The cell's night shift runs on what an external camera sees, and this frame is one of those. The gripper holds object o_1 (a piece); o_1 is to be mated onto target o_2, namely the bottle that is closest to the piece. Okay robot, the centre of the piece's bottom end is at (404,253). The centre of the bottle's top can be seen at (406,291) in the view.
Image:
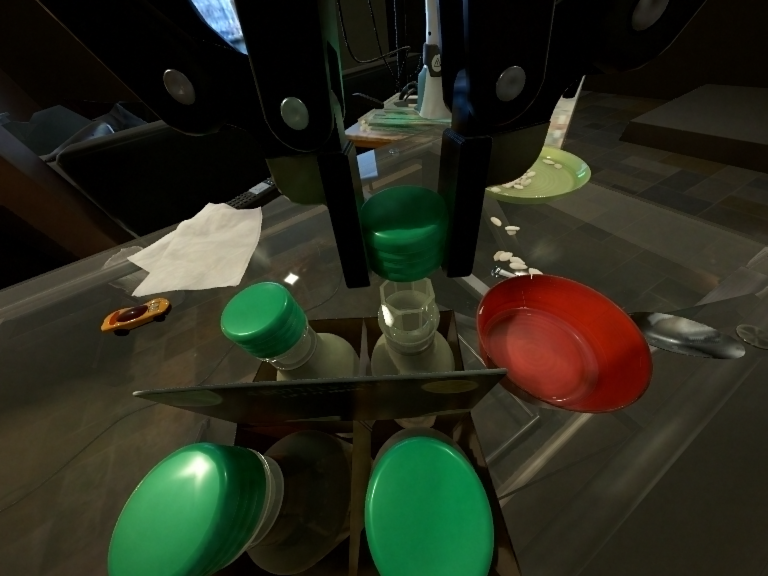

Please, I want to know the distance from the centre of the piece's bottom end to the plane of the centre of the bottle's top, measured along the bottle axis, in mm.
13 mm
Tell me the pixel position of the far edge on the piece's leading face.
(403,228)
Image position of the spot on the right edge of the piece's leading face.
(444,250)
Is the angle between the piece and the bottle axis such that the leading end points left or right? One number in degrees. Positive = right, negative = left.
-1
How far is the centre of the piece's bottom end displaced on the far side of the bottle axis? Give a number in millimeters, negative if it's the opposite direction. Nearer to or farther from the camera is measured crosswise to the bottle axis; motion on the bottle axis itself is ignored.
6
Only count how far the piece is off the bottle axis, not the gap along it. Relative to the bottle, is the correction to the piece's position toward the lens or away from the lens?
Toward the lens
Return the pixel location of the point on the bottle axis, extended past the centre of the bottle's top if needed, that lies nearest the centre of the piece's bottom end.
(404,266)
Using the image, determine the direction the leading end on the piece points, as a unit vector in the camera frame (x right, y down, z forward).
[0.11, 0.59, 0.80]
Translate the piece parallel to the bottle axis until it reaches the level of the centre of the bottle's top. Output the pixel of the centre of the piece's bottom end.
(406,278)
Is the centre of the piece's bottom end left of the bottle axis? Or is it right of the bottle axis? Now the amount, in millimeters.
0 mm
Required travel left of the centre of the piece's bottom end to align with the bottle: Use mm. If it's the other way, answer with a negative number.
0
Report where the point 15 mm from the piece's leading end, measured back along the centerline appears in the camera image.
(402,215)
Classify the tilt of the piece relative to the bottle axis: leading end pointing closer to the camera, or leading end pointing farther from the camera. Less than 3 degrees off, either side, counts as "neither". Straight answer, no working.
neither
